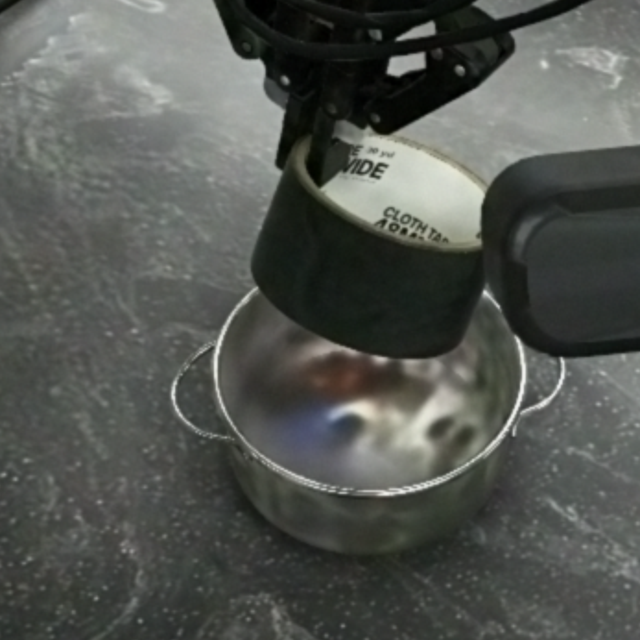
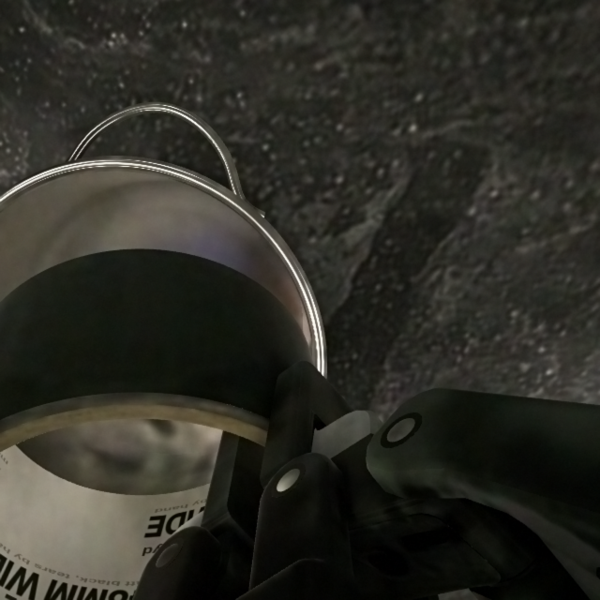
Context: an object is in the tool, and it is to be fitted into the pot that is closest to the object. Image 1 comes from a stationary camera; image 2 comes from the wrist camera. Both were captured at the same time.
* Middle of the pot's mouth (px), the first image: [368, 367]
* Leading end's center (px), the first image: [358, 294]
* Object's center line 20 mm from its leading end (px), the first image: [375, 250]
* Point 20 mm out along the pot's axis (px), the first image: [369, 334]
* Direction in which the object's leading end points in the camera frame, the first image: [-0.30, 0.81, 0.51]
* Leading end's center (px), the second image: [148, 395]
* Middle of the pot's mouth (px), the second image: [123, 363]
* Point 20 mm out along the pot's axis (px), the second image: [98, 384]
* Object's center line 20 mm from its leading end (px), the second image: [145, 451]
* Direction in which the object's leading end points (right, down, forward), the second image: [-0.15, -0.55, 0.82]
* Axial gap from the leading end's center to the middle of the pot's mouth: 26.0 mm
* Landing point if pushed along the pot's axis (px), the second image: [173, 366]
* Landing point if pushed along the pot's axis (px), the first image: [358, 337]

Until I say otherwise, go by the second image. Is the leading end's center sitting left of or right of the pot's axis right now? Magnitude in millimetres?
15.6 mm right

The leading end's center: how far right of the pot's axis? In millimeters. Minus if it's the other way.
15.6

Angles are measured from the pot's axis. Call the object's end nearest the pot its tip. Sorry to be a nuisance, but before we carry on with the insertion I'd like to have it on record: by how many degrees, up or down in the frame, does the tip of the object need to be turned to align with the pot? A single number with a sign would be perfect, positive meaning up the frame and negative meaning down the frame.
-23°

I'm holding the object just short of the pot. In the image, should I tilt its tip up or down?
Down

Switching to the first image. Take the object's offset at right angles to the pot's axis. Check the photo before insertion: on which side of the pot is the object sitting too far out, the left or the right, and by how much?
The left, 4.4 mm

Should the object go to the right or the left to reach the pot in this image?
The right
